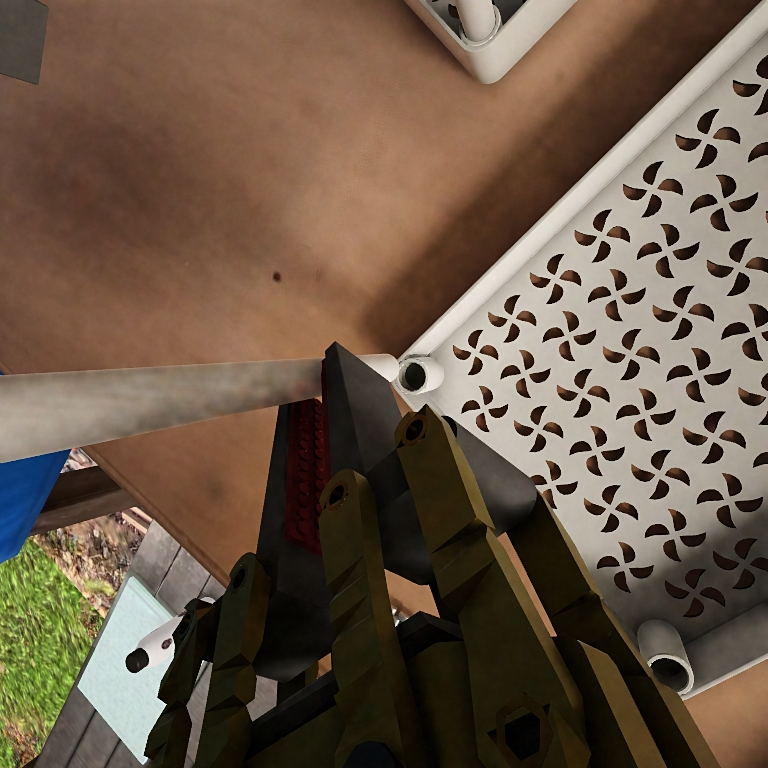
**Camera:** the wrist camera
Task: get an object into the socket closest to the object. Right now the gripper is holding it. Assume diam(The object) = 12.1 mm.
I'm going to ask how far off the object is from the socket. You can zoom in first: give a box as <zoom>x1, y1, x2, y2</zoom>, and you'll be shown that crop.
<zoom>330, 310, 440, 420</zoom>
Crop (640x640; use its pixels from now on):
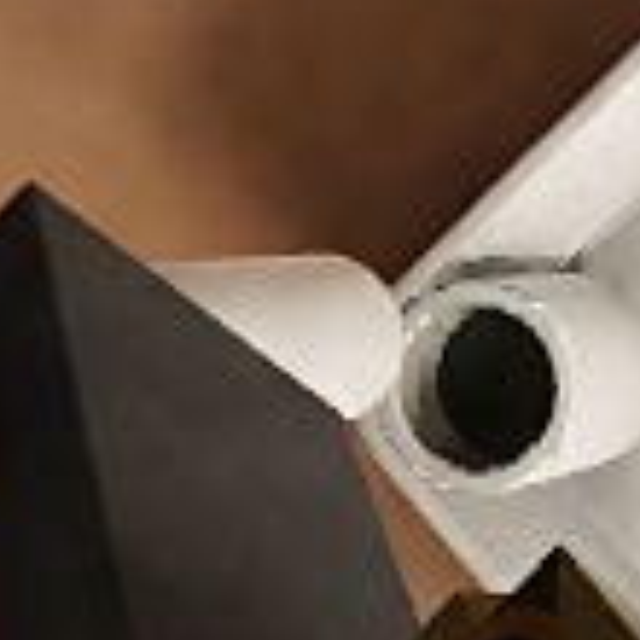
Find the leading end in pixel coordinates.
(324, 338)
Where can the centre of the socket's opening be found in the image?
(473, 387)
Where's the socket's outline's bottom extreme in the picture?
(484, 470)
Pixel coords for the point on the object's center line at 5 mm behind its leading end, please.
(298, 341)
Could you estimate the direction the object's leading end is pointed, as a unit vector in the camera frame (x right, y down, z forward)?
[0.37, -0.08, 0.92]
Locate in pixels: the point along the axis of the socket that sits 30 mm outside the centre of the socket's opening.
(322, 412)
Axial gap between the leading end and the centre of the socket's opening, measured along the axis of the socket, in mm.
10.1 mm
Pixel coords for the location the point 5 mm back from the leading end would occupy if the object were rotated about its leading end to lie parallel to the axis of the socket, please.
(298, 341)
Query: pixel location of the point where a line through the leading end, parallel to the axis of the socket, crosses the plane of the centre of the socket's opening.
(375, 333)
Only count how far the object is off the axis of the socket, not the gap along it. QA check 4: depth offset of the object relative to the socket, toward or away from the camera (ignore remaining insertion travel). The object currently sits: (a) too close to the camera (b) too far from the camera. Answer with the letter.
b
